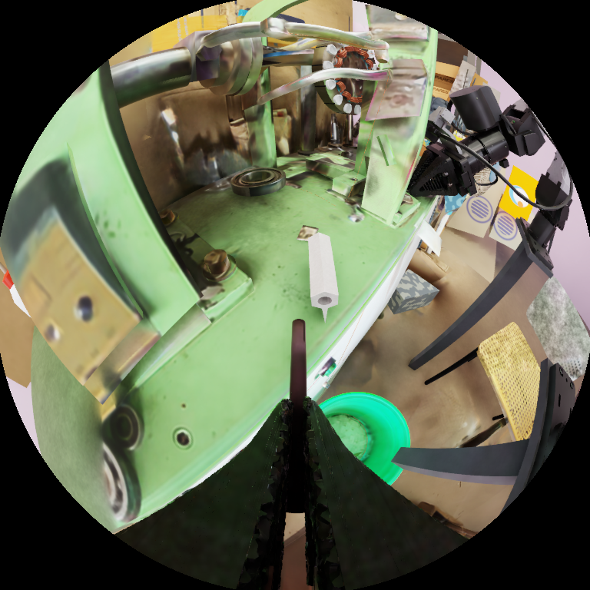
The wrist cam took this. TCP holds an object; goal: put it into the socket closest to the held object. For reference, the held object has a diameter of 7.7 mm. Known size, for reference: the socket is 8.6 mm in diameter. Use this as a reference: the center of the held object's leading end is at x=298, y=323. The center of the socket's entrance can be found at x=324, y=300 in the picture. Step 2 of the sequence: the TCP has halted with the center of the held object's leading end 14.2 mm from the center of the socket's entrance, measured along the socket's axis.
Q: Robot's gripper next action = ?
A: Tilt the object's rear end 14° farther from the camera, pivoting on its leading end. Move the object 15.4 mm right and 0.7 mm closer to the camera. Then guide it straight in.

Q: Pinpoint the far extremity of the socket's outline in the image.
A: x=324, y=305

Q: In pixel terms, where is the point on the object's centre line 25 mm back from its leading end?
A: x=298, y=361

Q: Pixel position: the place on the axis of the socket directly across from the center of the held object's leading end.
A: x=326, y=321

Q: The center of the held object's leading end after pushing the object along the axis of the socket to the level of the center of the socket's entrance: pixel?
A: x=298, y=302

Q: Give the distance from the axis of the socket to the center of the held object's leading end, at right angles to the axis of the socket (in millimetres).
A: 15.4
